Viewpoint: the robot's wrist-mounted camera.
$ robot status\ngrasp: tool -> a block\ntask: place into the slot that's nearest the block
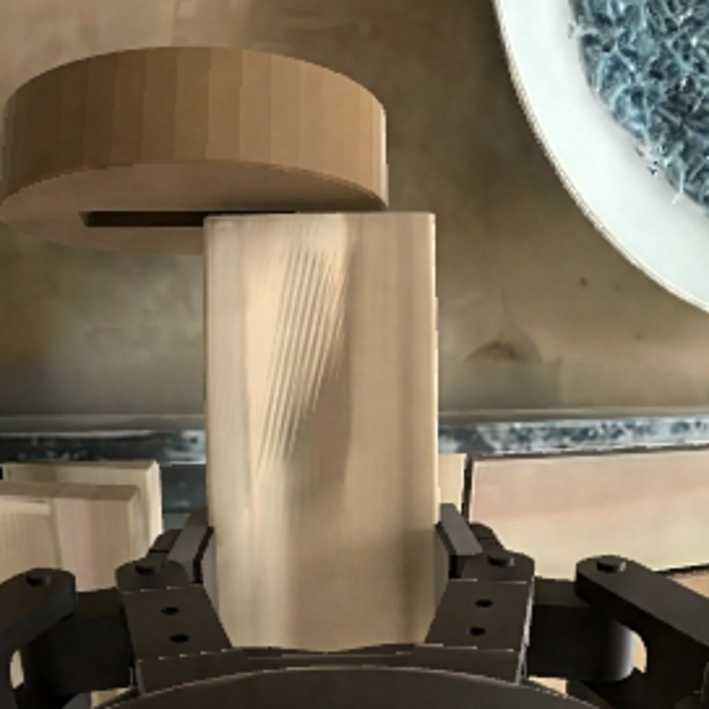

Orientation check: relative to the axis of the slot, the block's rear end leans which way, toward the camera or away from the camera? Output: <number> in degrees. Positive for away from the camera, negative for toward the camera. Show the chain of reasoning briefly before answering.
If it were straight, the block would be seen about 77° from end-on
It's seen about 79° from end-on
Its rear end leans 79 - 77 = 2° away from the camera, so its leading end points toward the camera
Answer: 2
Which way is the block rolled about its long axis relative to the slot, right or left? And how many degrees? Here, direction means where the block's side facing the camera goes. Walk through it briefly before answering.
Across its leading end, its midline runs from (207, 222) to (430, 218)
Matched to the slot, that would run from (206, 218) to (427, 222)
So it's rolled about 10° left
Answer: left, 10 degrees
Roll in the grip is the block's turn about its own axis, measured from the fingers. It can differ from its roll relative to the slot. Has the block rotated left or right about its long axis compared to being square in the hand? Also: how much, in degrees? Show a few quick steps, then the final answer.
Across its leading end, its midline runs from (207, 222) to (430, 218)
Square in the fingers, that would run from (207, 221) to (430, 219)
So it's rolled about 1° left
Answer: left, 1 degree
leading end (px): (319, 219)
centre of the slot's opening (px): (190, 219)
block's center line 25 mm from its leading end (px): (320, 338)
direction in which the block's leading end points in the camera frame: [-0.02, -1.00, -0.01]
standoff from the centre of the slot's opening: 2.5 mm
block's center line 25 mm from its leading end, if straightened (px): (320, 337)
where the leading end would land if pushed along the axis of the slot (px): (318, 207)
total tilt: 2 degrees
